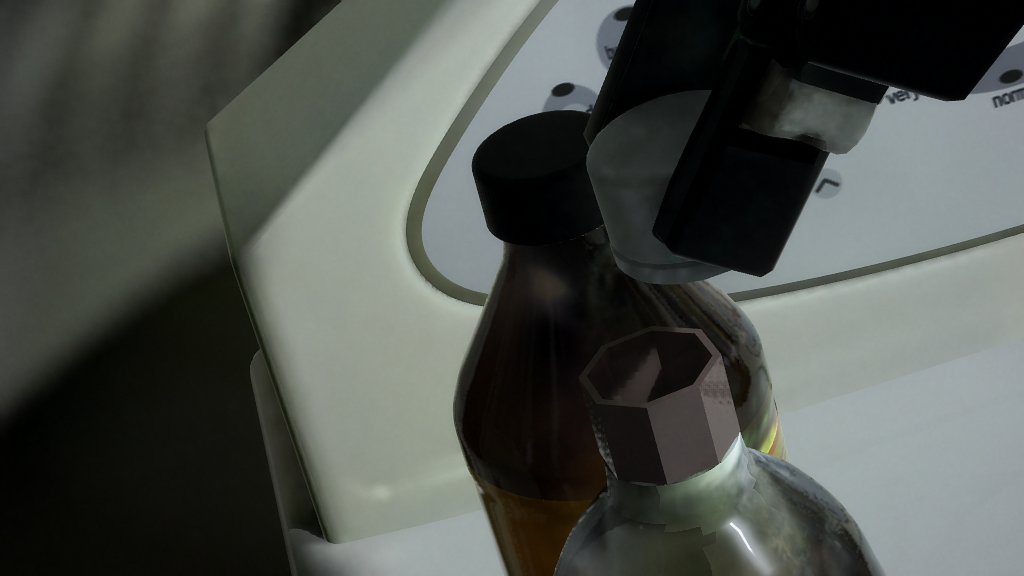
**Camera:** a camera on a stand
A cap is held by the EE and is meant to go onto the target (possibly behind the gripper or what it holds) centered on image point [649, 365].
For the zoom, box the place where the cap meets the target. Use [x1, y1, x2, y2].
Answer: [450, 10, 890, 450]
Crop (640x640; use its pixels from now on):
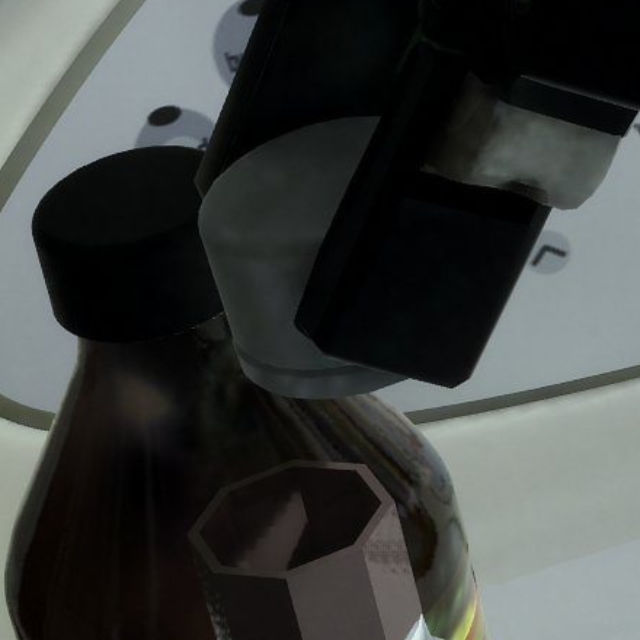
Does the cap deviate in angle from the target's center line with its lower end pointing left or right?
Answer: right
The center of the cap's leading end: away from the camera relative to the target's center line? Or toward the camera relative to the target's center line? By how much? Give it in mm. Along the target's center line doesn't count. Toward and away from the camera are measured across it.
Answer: toward, 1.3 mm
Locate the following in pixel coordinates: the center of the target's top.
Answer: (289, 517)
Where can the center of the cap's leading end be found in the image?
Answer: (365, 324)
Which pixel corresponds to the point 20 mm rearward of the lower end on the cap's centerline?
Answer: (318, 182)
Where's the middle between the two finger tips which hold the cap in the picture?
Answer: (319, 295)
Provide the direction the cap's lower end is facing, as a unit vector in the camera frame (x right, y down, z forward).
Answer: [0.30, 0.81, 0.51]
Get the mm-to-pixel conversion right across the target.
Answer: 8.2
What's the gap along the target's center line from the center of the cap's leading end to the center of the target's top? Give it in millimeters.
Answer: 24.6 mm
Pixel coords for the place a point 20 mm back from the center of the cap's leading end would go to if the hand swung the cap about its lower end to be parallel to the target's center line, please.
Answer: (329, 179)
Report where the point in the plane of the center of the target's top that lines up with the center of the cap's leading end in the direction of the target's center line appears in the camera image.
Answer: (407, 493)
